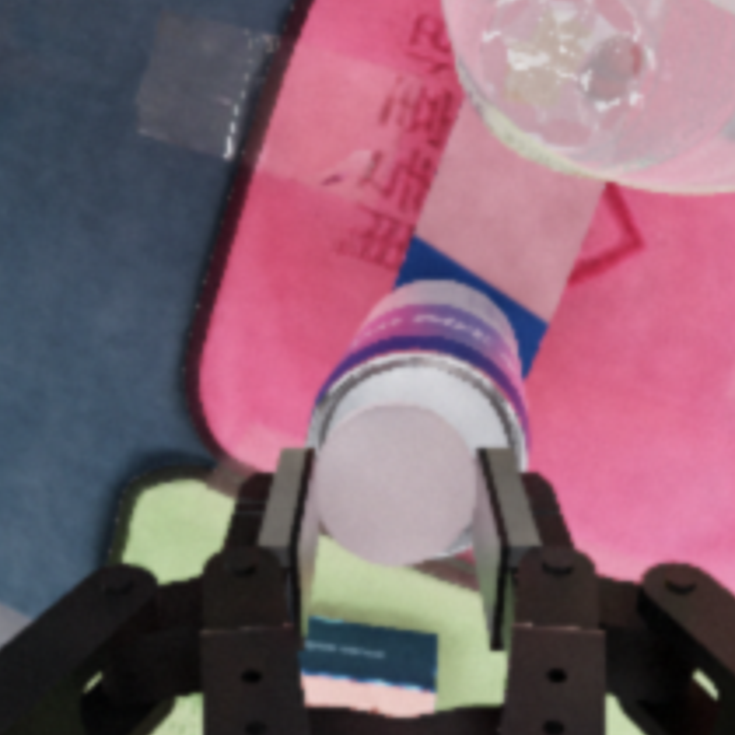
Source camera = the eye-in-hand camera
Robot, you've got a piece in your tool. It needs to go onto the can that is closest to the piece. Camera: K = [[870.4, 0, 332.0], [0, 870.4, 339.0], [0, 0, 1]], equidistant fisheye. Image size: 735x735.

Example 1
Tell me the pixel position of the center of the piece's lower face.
(393, 477)

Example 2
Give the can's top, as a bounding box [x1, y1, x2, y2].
[322, 367, 508, 541]

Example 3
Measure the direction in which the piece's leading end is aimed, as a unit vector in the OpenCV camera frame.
[0.03, 0.02, 1.00]

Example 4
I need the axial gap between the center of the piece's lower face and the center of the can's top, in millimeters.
17.9 mm

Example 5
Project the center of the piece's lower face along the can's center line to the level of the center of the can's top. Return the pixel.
(401, 448)

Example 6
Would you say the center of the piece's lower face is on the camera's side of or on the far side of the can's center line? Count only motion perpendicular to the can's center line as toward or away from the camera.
Camera's side

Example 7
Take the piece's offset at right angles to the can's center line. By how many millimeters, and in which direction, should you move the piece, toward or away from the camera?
1.4 mm away from the camera

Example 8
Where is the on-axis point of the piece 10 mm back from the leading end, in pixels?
(395, 483)

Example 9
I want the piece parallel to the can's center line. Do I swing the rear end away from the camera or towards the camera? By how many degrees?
Away, 16°

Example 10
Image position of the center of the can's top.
(415, 457)

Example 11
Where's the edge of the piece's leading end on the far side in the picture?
(376, 550)

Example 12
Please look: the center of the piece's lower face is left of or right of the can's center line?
Left

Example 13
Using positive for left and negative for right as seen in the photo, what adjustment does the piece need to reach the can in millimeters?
-3.8 mm
